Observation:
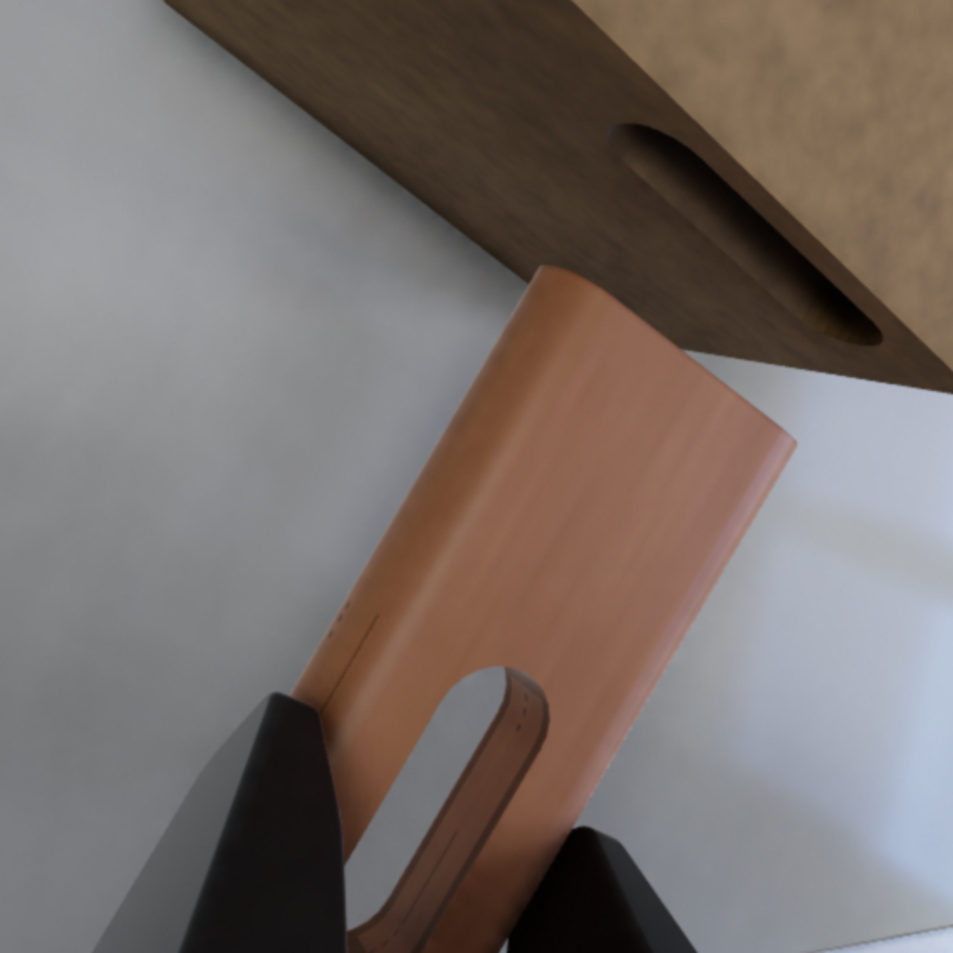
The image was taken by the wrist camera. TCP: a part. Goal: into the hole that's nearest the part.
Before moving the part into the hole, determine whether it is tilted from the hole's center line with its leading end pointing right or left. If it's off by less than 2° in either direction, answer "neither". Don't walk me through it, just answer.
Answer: neither
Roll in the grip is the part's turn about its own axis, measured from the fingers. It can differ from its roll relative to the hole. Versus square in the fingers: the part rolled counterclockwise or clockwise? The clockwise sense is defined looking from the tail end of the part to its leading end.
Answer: Counterclockwise
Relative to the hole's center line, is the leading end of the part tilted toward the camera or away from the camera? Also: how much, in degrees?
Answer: Toward, 1°
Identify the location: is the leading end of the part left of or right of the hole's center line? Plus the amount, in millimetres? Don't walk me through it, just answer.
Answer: Left, 0.5 mm
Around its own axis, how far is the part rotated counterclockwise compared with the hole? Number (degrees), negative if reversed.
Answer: +2
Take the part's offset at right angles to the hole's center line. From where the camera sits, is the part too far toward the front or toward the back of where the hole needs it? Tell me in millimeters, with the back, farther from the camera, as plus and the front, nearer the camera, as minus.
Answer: +6.5 mm
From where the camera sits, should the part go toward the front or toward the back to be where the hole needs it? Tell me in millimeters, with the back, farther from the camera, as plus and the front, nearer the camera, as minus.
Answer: -6.5 mm
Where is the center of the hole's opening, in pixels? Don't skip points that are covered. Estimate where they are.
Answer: [751, 243]
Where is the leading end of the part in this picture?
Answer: [673, 361]
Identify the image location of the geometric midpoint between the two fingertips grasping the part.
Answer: [401, 798]
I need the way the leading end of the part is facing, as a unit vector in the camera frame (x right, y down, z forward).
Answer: [0.51, -0.86, -0.01]
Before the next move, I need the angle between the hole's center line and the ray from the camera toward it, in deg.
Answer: 71°
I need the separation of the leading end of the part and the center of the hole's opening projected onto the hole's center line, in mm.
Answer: 9.9 mm
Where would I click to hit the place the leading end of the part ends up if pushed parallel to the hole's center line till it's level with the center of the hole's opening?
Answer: [732, 262]
